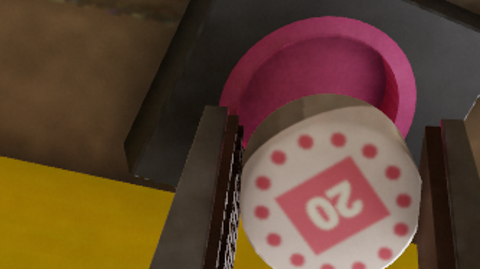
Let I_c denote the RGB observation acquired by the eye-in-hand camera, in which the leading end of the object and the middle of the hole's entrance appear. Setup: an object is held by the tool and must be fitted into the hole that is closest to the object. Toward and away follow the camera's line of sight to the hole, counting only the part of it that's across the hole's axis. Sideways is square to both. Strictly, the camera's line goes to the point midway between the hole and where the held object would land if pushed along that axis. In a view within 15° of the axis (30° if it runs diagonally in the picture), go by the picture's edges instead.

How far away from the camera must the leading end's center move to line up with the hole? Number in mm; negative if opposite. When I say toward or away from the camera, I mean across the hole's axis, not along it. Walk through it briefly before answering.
Leading end at (325, 175), hole at (319, 111)
Gap along the axis ≈ 20.2 mm
Pushed straight in, it lands at (302, 127)
Its miss has a component of 6.9 px away from the camera
Scale that way ≈ 3.9 px/mm
Offset = 6.9 / 3.9 = 1.8 mm
Answer: -1.8
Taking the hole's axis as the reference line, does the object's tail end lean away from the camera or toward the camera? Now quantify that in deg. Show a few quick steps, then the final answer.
If it were straight, the object would be seen about 35° from end-on
It's seen about 23° from end-on
Its tail end leans 35 - 23 = 12° toward the camera, so its leading end points away from the camera
Answer: toward, 12 degrees
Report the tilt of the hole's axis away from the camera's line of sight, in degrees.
32 degrees
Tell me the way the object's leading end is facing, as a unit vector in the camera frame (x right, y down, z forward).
[-0.09, -0.38, 0.92]
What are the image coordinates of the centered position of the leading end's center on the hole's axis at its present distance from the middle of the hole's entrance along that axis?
(343, 157)
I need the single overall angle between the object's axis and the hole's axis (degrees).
14 degrees
